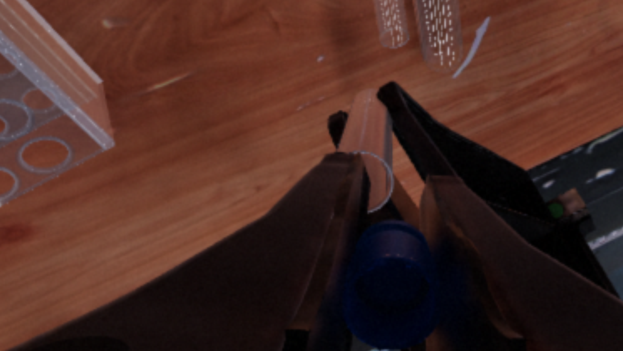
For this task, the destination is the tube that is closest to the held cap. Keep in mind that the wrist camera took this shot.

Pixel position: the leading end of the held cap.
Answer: (392, 250)
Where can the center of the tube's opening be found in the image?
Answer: (360, 182)
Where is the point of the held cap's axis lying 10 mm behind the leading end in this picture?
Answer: (392, 280)
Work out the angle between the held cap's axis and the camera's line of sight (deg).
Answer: 24
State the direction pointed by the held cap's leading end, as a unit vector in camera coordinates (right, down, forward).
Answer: [-0.02, -0.24, 0.97]
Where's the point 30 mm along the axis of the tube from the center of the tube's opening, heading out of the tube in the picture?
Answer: (350, 246)
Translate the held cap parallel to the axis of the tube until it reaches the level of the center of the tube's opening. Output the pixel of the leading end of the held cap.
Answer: (392, 196)
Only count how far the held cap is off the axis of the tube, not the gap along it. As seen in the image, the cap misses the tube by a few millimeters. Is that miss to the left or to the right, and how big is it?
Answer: To the right, 6.1 mm
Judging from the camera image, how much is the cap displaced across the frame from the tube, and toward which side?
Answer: 6.1 mm toward the right
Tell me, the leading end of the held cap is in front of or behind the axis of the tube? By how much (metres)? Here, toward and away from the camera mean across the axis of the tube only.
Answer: 0.0022 m behind
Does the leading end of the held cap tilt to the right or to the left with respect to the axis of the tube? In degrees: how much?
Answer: 0°
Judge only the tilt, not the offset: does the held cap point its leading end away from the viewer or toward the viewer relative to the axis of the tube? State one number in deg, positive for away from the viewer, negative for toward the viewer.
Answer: -1
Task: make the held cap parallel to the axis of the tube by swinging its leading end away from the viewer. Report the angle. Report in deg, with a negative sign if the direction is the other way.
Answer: 1
